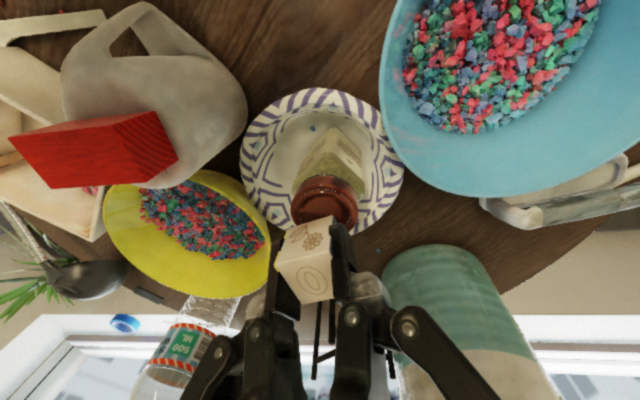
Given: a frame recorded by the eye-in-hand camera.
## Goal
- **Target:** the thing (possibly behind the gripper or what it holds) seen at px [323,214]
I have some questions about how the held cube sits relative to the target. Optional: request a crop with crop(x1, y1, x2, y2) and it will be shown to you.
crop(220, 130, 390, 300)
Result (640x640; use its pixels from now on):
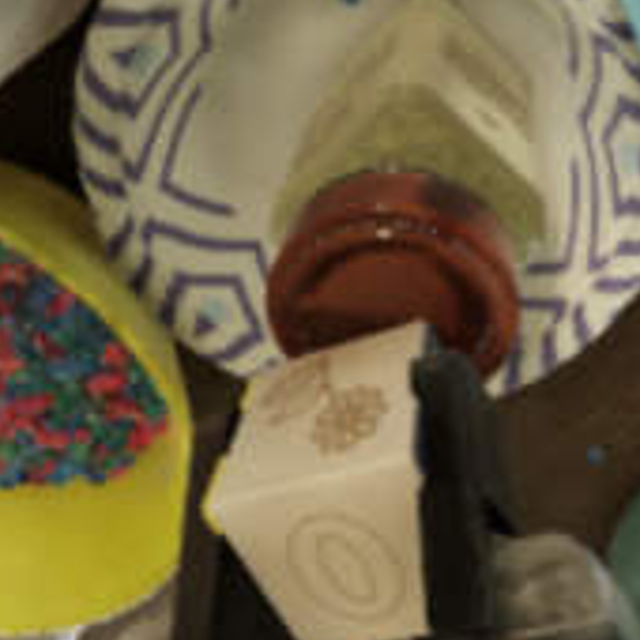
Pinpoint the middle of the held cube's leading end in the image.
[376, 418]
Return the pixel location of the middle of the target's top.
[390, 318]
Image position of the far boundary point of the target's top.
[377, 412]
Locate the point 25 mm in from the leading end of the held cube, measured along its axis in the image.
[356, 538]
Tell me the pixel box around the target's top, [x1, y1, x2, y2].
[263, 206, 519, 411]
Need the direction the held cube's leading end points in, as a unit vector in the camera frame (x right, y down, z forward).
[0.11, -0.49, 0.87]
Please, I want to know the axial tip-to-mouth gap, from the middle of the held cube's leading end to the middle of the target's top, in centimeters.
1.77 cm
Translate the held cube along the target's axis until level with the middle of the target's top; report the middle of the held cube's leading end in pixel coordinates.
[386, 347]
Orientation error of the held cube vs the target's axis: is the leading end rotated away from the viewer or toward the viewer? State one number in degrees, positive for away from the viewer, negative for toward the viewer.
4
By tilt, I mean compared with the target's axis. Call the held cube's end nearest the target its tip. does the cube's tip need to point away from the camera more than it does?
no
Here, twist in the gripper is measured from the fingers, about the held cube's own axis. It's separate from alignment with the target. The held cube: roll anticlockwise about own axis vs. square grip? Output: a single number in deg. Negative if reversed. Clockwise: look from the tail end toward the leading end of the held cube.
0
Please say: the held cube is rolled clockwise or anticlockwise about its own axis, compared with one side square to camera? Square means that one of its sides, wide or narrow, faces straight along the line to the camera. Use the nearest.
Anticlockwise
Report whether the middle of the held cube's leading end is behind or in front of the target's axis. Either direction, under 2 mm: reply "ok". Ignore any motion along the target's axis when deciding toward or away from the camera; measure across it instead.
Behind
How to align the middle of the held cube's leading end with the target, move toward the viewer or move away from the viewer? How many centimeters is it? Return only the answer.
Toward, 0.65 cm
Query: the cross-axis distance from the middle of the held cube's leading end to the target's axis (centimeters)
0.65 cm
